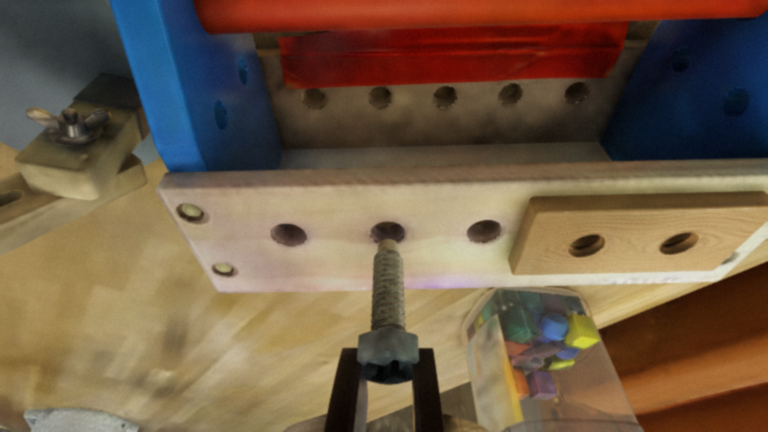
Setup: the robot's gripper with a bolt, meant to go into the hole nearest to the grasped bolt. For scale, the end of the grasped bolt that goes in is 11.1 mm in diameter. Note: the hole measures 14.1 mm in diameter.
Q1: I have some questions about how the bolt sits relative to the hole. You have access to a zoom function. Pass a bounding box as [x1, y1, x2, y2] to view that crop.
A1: [310, 190, 460, 340]
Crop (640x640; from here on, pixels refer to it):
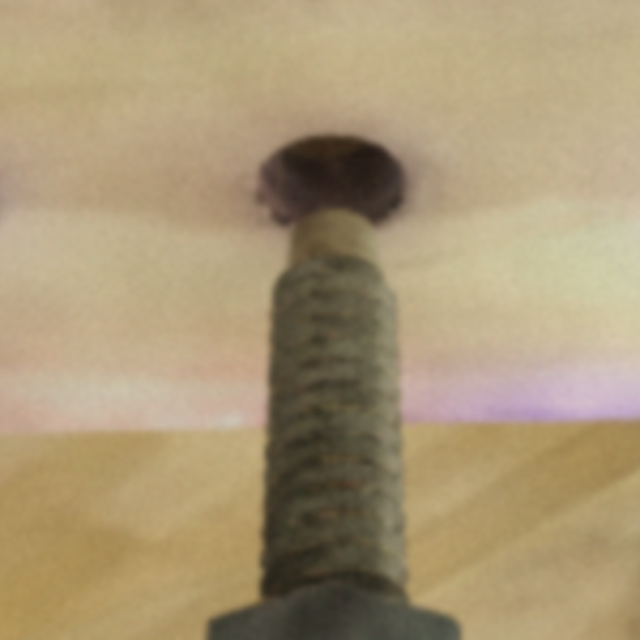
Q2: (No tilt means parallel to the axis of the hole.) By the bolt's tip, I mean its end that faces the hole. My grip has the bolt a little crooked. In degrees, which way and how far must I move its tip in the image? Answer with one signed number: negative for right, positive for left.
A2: 2°
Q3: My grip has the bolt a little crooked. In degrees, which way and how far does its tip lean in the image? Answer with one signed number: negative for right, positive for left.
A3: -2°
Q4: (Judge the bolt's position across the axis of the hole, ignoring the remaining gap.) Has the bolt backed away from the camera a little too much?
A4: No
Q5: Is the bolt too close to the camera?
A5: Yes.
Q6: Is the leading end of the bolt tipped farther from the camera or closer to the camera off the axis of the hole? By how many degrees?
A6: farther, 4°
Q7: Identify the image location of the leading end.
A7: [334, 236]
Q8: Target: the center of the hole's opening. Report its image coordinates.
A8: [330, 186]
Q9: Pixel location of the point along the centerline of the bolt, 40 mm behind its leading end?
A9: [332, 631]
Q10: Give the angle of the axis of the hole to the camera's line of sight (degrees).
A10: 49°
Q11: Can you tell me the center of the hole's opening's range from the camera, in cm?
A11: 15.5 cm
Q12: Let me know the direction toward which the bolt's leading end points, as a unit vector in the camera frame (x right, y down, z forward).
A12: [0.01, -0.68, 0.74]
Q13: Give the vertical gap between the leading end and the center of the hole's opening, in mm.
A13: 7 mm
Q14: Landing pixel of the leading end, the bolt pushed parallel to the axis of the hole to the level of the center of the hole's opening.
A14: [332, 176]
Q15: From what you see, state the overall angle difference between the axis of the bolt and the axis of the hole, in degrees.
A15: 4°
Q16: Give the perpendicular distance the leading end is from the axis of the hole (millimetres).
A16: 2 mm
